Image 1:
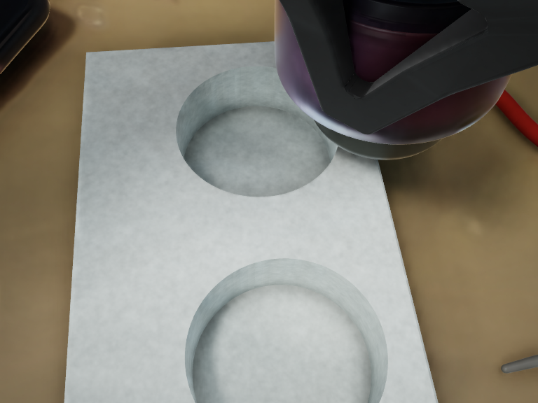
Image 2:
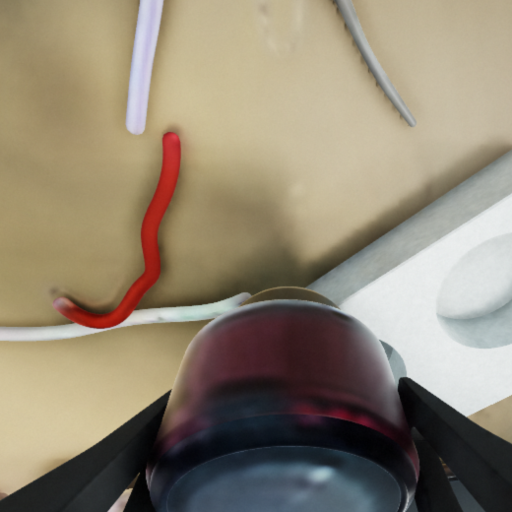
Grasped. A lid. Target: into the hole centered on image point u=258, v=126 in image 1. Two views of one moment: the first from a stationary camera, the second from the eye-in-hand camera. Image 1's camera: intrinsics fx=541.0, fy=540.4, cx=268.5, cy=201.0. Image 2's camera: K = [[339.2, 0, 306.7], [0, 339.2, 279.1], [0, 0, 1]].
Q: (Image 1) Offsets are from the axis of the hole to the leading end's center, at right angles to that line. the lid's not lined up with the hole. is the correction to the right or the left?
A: to the left
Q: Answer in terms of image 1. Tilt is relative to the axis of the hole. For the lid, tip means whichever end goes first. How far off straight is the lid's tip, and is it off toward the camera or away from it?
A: 2°, toward the camera
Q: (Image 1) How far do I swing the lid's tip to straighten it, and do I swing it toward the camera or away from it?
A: 2°, away from the camera
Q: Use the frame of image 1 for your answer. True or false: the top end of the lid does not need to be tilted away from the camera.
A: True
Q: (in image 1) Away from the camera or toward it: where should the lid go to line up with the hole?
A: Toward it
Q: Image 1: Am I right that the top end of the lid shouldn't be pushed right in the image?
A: No
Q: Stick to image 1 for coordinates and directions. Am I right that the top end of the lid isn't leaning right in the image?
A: Yes
